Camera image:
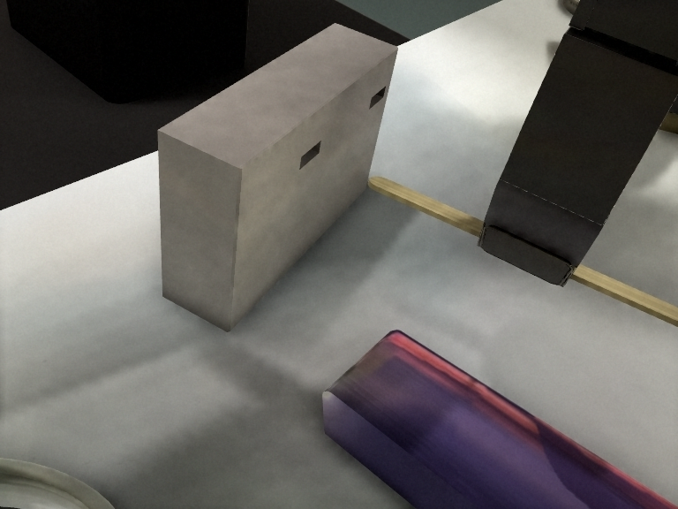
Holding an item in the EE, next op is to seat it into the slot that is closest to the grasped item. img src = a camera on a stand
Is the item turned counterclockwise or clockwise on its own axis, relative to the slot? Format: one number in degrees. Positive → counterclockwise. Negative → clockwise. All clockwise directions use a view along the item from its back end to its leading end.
-14
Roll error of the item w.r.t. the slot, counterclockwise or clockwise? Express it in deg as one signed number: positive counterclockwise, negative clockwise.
-14
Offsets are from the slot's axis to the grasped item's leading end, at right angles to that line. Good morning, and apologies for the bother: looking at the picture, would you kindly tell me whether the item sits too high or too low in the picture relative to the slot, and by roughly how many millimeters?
Too high, by 1 mm
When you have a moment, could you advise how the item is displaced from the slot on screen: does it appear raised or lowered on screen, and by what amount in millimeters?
Raised, 1 mm
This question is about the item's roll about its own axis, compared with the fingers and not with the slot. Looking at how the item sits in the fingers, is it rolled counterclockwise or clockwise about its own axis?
Clockwise
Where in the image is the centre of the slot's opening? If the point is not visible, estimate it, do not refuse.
(310, 154)
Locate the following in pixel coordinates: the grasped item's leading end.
(370, 179)
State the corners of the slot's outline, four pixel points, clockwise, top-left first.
(301, 157), (321, 140), (319, 153), (299, 170)
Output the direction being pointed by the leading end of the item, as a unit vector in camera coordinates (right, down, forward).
[-0.86, -0.42, 0.28]
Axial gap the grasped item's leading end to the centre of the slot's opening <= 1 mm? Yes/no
No
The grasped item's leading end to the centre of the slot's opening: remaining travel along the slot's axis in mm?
22 mm
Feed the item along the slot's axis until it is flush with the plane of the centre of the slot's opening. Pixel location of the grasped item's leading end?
(312, 153)
